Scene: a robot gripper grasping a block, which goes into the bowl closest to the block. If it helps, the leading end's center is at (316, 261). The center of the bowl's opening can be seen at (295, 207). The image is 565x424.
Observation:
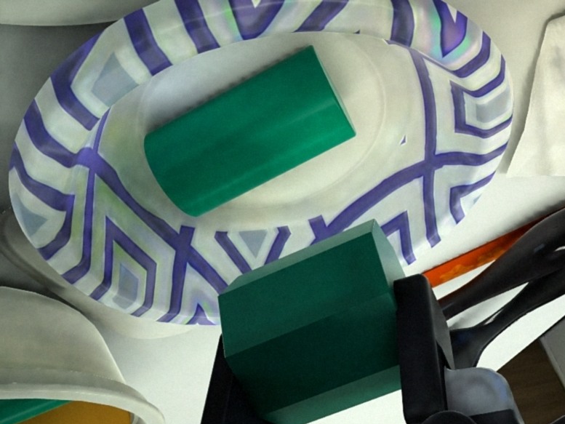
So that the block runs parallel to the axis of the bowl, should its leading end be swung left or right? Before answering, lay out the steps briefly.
Leading end at (316, 261)
30 mm back along its center line: (340, 362)
If it were straight, that would be at (348, 363)
The difference has a component of 6.9 px left
At about 4.11 px/mm, that's 6.9 / 4.11 = 1.7 mm
Its back end leans asin(1.7 / 30) = 3° that way, so its leading end points right
Answer: Left

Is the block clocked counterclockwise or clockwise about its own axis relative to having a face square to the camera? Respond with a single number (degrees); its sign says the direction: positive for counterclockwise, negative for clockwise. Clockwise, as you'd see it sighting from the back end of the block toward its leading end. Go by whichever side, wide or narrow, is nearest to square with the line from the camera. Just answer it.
17

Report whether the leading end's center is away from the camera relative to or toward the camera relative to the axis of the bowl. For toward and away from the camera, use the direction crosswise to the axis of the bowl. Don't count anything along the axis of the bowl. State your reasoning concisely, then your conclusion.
Leading end at (316, 261), bowl at (295, 207)
Gap along the axis ≈ 30.9 mm
Pushed straight in, it lands at (289, 175)
Its miss has a component of 32.3 px toward the camera
Scale that way ≈ 2.01 px/mm
Offset = 32.3 / 2.01 = 16.1 mm
Answer: Toward

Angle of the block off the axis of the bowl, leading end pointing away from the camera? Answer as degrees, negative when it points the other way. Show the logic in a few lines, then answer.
If it were straight, the block would be seen about 60° from end-on
It's seen about 57° from end-on
Its back end leans 60 - 57 = 3° toward the camera, so its leading end points away from the camera
Answer: 3

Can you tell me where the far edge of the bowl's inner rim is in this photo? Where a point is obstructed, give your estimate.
(322, 293)

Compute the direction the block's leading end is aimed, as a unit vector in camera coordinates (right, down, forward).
[-0.25, -0.83, 0.50]
